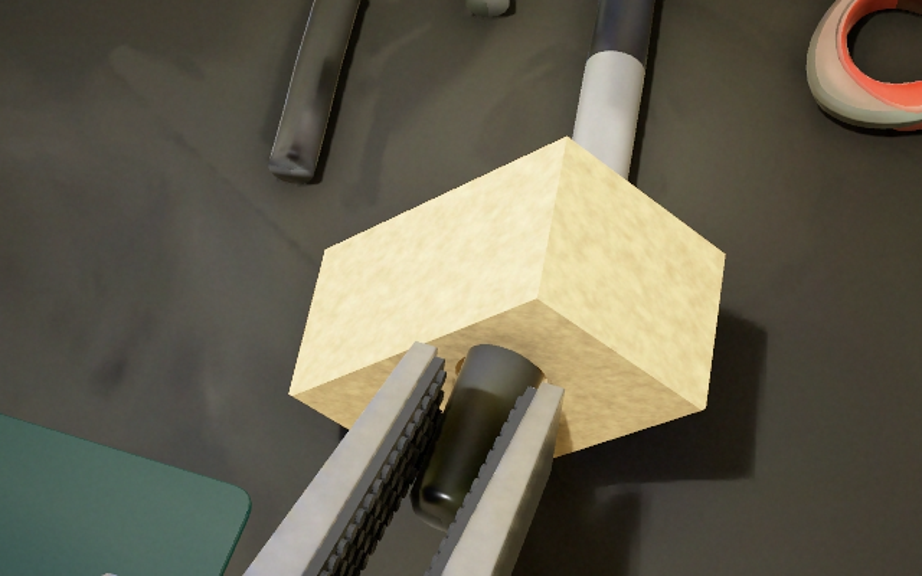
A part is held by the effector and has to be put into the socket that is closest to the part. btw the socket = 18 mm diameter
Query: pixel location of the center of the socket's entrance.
(501, 376)

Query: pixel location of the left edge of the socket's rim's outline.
(455, 367)

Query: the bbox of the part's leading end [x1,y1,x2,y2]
[467, 344, 542, 390]

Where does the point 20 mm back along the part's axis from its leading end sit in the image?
(467, 456)

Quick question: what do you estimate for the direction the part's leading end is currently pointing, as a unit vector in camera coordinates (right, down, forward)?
[0.36, -0.80, 0.47]

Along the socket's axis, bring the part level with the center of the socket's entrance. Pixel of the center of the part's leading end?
(506, 357)

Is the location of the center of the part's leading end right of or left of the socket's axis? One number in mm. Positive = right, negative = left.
0

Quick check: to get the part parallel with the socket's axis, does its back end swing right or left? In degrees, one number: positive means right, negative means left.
10.9

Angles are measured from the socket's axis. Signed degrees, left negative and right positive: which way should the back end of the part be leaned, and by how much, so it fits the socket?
+10.9°

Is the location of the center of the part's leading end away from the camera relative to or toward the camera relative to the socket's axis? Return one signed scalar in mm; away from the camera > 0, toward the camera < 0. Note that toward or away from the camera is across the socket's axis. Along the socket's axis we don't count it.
-8

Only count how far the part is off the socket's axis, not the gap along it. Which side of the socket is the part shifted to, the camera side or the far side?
The camera side, 8 mm.

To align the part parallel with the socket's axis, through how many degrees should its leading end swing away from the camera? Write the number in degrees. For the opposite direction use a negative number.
2.5

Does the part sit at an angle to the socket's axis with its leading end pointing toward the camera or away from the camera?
toward

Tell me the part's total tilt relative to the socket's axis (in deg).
11.2
